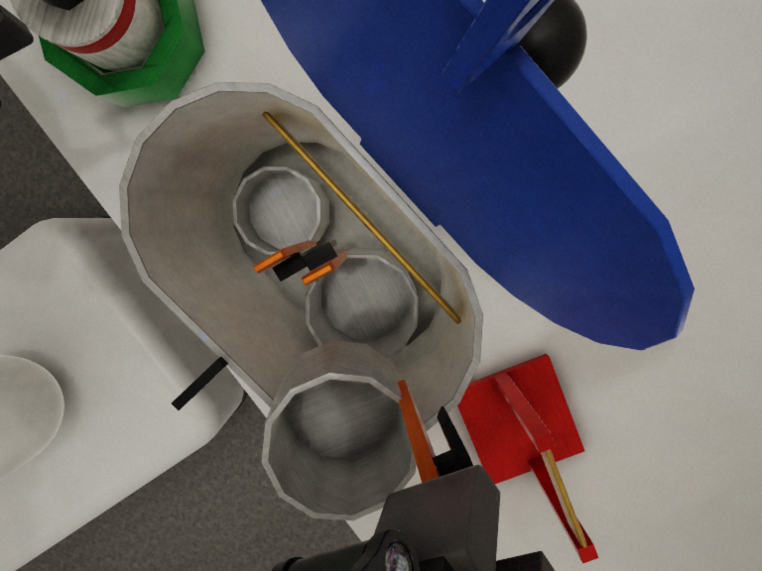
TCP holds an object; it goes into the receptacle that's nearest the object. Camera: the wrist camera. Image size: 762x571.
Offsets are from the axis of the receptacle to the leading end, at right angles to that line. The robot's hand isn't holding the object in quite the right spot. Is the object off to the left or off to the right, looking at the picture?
It's off to the left.
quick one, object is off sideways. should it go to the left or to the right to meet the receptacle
to the right
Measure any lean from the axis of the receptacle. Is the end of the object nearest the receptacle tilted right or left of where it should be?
left
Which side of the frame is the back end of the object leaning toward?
Right
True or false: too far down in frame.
True
